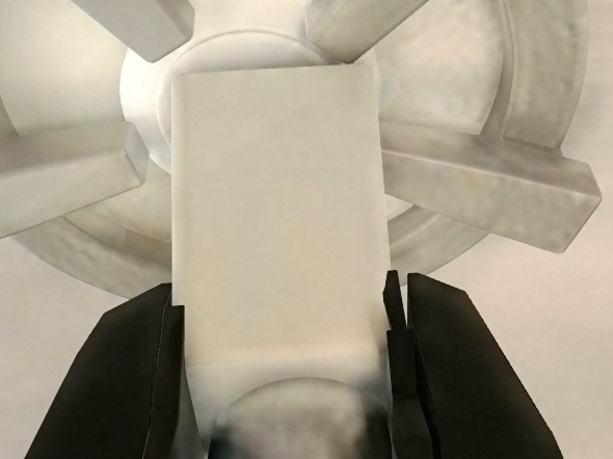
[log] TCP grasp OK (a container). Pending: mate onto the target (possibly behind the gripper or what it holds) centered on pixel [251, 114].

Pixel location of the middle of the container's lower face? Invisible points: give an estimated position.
(277, 141)
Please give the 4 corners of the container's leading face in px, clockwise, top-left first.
(169, 72), (374, 61), (371, 200), (193, 211)
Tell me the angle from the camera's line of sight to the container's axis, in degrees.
43°
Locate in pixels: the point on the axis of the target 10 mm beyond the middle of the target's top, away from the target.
(251, 147)
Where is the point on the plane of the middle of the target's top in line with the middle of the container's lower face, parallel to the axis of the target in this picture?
(277, 112)
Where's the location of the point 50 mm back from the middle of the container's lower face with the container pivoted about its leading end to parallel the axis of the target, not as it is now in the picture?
(283, 361)
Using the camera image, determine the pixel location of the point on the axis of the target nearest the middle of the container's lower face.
(251, 143)
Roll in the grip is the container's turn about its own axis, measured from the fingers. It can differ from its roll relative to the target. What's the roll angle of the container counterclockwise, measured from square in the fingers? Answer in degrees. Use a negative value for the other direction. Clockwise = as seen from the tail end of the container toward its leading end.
-1
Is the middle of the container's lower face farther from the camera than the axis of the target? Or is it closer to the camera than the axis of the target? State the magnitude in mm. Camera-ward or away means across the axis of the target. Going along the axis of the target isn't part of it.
Closer, 0.3 mm
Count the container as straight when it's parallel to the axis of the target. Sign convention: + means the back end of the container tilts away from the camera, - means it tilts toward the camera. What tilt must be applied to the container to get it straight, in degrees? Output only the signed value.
-4
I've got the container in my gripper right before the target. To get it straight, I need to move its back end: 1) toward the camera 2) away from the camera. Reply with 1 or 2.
1
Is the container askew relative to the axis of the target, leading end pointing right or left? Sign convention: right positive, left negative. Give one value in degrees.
-1
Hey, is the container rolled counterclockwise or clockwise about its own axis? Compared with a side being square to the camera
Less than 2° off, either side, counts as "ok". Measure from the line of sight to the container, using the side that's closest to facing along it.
ok
